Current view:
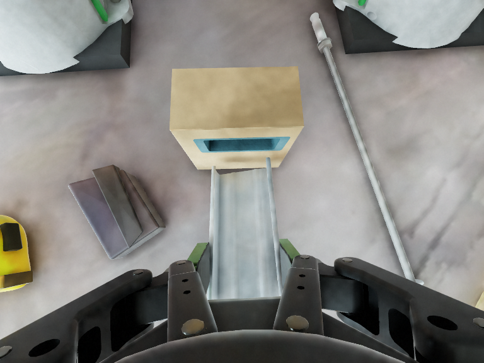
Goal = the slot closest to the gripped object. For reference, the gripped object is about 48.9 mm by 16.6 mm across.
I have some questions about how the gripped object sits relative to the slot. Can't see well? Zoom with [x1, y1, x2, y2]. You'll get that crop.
[110, 103, 370, 363]
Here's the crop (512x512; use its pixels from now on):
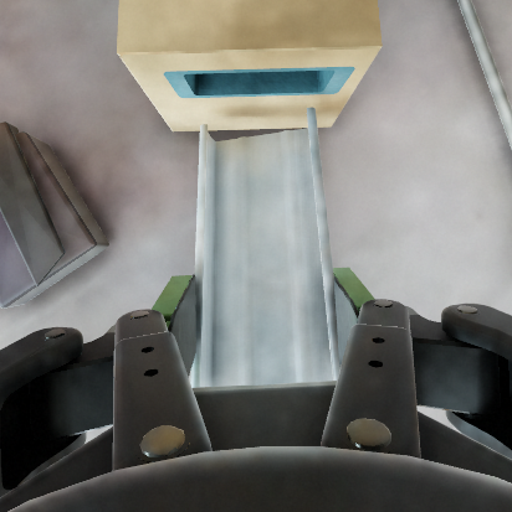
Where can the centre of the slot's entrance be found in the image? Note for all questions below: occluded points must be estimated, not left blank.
(259, 83)
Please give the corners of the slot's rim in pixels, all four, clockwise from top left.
(183, 74), (335, 70), (325, 92), (192, 95)
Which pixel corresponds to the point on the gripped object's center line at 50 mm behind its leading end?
(264, 241)
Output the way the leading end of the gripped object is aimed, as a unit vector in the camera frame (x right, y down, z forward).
[-0.03, -0.89, 0.45]
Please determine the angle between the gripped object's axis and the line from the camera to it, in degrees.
59.1 deg
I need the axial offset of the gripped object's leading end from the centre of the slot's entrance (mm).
9.3 mm
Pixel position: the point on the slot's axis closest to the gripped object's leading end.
(260, 107)
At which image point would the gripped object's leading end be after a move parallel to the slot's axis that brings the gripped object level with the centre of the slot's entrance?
(259, 105)
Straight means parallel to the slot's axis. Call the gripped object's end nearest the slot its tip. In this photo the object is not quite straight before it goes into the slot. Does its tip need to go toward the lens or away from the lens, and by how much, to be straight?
Toward the lens, 14.4°
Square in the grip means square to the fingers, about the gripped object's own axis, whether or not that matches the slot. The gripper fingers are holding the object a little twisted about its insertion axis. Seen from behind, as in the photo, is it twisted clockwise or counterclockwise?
Counterclockwise
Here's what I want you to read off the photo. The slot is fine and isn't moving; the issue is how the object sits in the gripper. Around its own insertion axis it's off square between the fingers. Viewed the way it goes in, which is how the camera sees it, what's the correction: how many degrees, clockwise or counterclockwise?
12.9 degrees clockwise
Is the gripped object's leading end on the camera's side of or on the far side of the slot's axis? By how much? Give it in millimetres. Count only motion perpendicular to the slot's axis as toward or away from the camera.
far side, 24.1 mm
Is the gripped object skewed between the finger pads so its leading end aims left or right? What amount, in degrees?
right, 0.6 deg
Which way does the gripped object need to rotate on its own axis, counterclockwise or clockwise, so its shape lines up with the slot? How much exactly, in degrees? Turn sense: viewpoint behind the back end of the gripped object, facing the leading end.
clockwise, 13.8 deg
